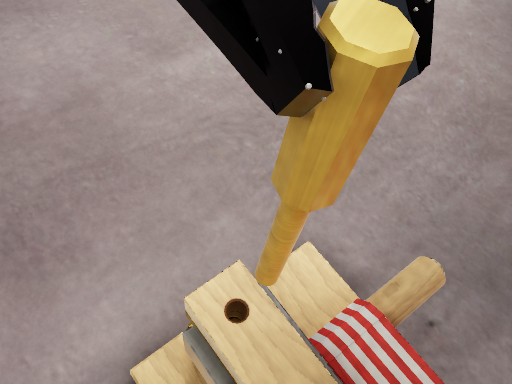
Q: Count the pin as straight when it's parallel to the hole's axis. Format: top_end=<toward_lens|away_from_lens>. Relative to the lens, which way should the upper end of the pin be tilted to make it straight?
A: top_end=toward_lens

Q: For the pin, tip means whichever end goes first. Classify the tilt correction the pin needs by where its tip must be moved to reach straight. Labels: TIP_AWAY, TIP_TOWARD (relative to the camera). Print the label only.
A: TIP_AWAY

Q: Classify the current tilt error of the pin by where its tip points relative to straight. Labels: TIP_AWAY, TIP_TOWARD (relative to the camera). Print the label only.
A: TIP_TOWARD

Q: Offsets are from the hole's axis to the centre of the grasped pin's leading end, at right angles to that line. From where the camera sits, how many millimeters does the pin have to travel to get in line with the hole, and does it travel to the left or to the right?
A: 5 mm, to the left

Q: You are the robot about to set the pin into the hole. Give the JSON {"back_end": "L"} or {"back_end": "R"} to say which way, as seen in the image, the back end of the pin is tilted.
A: {"back_end": "R"}

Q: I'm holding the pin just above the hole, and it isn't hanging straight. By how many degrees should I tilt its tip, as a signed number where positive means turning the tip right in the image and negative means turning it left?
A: 2.4°

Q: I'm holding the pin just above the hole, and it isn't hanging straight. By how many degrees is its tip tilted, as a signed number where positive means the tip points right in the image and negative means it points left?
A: -2.4°
